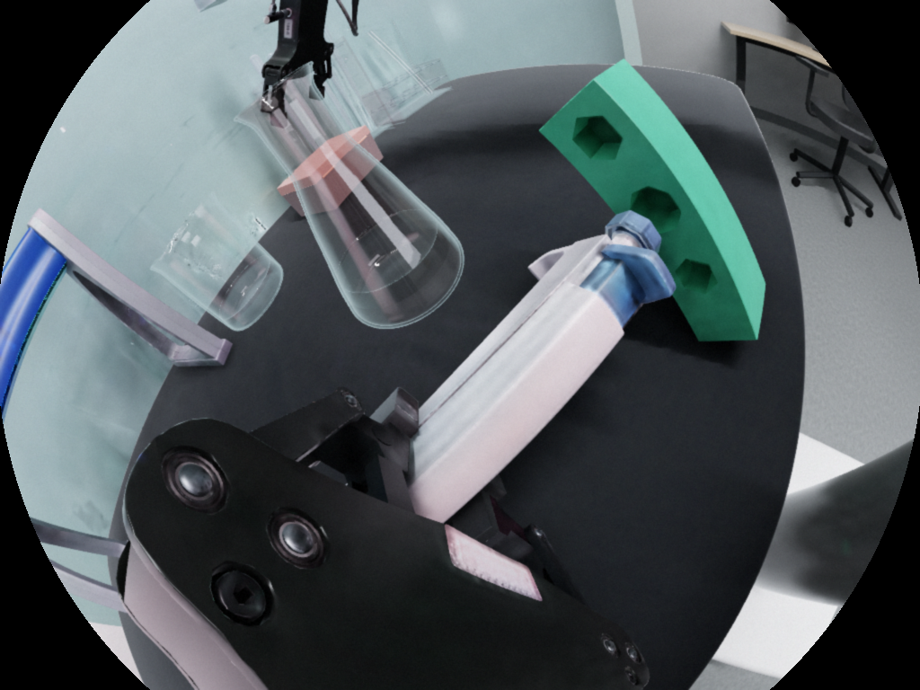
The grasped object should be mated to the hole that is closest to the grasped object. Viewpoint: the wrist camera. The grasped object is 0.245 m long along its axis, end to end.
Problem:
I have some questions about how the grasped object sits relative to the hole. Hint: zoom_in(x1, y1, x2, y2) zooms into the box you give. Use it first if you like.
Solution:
zoom_in(480, 120, 740, 380)
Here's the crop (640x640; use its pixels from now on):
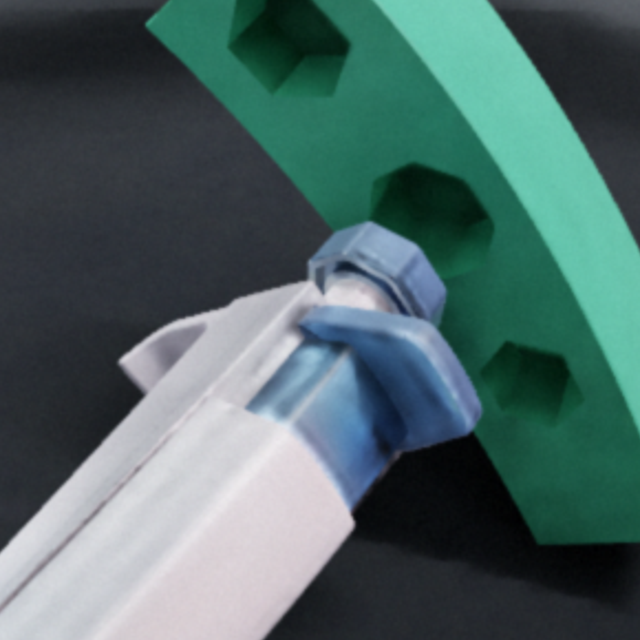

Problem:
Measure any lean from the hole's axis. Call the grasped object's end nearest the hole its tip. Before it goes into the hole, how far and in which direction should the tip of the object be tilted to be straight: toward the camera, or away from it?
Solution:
8° away from the camera

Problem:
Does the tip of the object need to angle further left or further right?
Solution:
Further left

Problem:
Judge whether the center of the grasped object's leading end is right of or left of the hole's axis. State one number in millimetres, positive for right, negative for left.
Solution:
-1.9

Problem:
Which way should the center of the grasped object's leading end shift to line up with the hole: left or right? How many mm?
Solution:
Right, 1.9 mm

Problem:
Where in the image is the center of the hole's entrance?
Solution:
(430, 222)

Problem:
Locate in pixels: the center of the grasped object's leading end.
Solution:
(390, 276)

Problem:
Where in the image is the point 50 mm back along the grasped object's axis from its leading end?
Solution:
(157, 554)

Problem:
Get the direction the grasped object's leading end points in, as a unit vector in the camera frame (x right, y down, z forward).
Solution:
[0.69, -0.73, 0.03]

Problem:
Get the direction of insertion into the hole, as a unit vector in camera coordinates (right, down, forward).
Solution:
[0.60, -0.77, 0.22]

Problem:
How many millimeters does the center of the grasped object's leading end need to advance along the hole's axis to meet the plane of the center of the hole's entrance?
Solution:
15.6 mm

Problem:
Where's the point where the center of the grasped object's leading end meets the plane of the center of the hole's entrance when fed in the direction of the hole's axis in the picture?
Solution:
(420, 213)
